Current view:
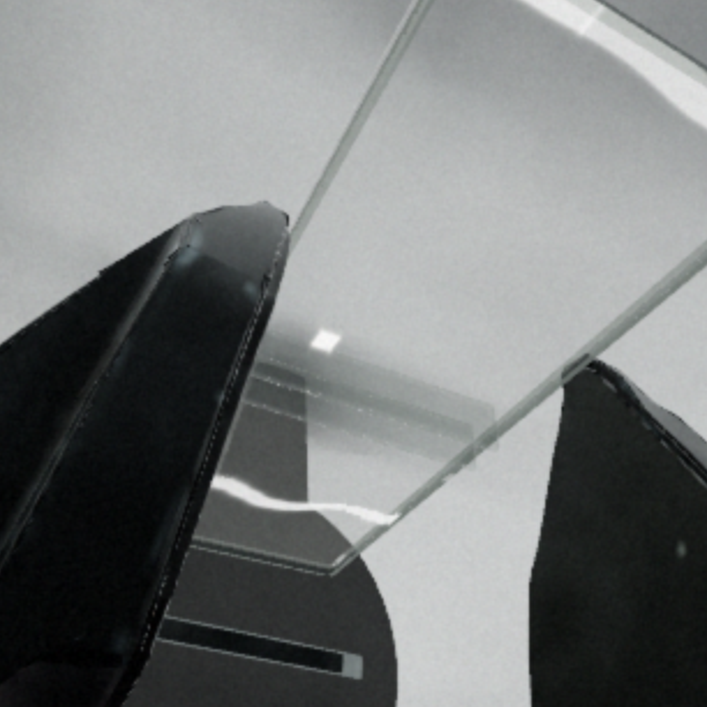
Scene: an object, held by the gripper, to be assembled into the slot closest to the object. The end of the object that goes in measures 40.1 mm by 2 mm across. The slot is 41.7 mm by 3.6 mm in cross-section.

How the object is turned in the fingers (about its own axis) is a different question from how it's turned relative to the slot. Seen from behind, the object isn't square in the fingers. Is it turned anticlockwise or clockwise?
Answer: anticlockwise

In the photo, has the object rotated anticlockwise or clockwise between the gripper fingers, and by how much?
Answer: It has rotated 7.6° anticlockwise between the fingers.

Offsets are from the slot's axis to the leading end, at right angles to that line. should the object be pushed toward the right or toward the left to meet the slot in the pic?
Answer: toward the right

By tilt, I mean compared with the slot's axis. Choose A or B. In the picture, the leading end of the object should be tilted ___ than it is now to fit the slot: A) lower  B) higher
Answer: A

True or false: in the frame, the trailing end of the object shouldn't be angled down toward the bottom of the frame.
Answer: True

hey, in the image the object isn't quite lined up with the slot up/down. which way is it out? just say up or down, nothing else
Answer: up
